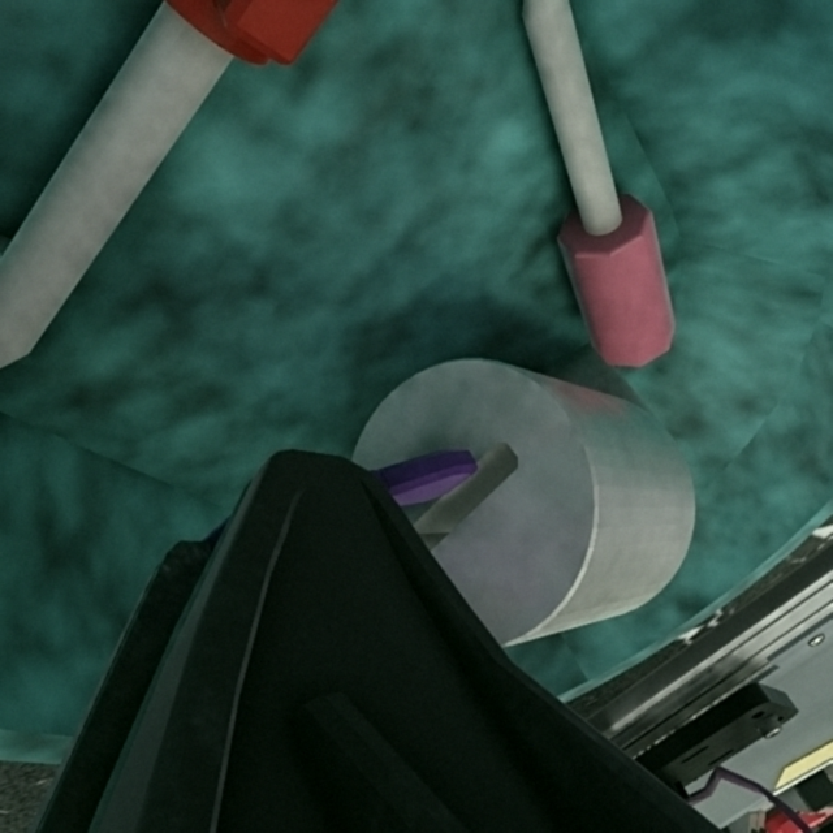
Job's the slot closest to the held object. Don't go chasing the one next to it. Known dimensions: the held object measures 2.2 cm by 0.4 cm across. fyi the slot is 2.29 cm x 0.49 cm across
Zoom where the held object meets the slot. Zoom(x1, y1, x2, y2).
zoom(280, 390, 550, 660)
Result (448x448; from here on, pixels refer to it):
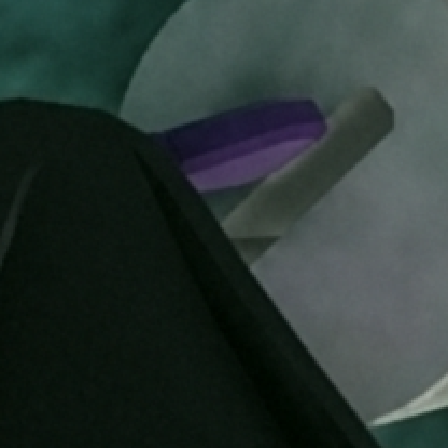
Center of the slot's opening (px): [296, 185]
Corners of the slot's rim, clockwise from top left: [198, 245], [368, 78], [401, 121], [226, 288]
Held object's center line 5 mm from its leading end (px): [203, 184]
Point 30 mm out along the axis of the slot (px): [79, 182]
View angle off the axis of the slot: 31°
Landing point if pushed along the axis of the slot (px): [256, 179]
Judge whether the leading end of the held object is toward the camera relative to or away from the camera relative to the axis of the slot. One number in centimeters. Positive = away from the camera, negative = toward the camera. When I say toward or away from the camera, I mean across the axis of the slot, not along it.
0.4
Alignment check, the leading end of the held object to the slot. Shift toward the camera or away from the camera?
Toward
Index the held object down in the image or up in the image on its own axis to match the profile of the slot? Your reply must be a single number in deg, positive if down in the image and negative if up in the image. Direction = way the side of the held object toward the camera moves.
-8
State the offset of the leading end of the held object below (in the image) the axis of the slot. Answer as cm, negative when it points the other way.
-0.1
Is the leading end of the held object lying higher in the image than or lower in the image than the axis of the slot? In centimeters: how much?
Higher, 0.1 cm
